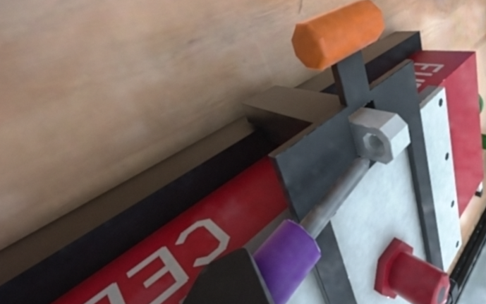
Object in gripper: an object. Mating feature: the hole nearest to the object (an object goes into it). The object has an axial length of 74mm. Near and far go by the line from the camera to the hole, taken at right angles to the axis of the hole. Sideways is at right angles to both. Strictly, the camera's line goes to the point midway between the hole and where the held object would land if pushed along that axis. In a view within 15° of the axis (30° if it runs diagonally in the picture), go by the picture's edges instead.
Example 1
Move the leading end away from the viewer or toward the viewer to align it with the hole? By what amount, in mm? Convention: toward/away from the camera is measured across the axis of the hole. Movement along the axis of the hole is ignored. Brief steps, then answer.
Leading end at (366, 158), hole at (374, 145)
Gap along the axis ≈ 7.1 mm
Pushed straight in, it lands at (378, 147)
Its miss has a component of 1.1 px toward the viewer
Scale that way ≈ 1.6 px/mm
Offset = 1.1 / 1.6 = 0.7 mm
So: away, 0.7 mm

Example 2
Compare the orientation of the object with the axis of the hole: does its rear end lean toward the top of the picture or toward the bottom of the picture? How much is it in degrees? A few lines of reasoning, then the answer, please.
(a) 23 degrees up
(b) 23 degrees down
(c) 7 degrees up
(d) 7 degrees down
Leading end at (366, 158)
30 mm back along its center line: (312, 225)
If it were straight, that would be at (304, 215)
The difference has a component of 12.0 px toward the bottom of the picture
At about 3.47 px/mm, that's 12.0 / 3.47 = 3.5 mm
Its rear end leans asin(3.5 / 30) = 7° that way, so its leading end points toward the top of the picture
So: d

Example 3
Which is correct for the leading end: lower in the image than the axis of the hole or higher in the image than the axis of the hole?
lower
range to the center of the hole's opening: 11.8 cm
